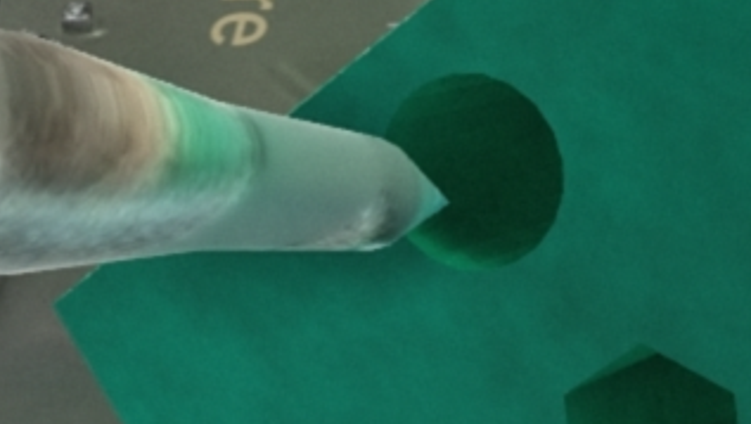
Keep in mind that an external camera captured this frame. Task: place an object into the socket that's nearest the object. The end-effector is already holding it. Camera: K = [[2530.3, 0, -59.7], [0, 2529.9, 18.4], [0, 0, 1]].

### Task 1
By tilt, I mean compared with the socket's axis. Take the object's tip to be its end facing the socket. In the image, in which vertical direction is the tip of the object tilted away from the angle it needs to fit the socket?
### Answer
Down
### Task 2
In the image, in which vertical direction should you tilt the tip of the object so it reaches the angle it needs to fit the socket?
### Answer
Up
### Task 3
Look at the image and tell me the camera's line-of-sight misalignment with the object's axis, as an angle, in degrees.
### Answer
37°
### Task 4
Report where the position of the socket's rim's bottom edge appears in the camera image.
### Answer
(497, 269)
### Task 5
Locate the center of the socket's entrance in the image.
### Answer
(469, 171)
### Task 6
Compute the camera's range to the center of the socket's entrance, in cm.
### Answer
19.2 cm
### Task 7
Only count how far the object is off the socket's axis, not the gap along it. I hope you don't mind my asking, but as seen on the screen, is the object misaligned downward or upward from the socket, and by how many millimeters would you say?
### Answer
Downward, 1.8 mm
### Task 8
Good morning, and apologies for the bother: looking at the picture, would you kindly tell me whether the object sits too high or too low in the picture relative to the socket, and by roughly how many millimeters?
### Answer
Too low, by 1.8 mm
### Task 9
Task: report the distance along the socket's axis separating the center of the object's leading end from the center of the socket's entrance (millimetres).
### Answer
2.9 mm
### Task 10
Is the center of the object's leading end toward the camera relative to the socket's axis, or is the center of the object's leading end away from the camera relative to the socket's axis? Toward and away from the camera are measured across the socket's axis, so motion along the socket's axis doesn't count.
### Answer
away
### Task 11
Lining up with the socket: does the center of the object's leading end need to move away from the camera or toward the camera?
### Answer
toward
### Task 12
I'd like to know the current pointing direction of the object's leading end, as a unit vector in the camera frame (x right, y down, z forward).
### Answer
[0.75, 0.12, 0.65]
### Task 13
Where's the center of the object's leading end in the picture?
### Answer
(449, 202)
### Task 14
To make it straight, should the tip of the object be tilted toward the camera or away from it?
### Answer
The tip should be tilted 8° away from the camera.
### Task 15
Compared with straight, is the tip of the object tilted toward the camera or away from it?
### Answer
The tip is tilted 8° toward the camera.
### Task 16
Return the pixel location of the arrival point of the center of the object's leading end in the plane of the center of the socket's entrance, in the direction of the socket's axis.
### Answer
(467, 197)
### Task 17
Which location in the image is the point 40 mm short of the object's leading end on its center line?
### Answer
(59, 158)
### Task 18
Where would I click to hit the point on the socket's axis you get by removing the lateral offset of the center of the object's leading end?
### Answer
(452, 176)
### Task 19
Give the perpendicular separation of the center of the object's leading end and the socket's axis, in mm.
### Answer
1.9 mm
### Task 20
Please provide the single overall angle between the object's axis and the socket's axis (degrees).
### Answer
15°
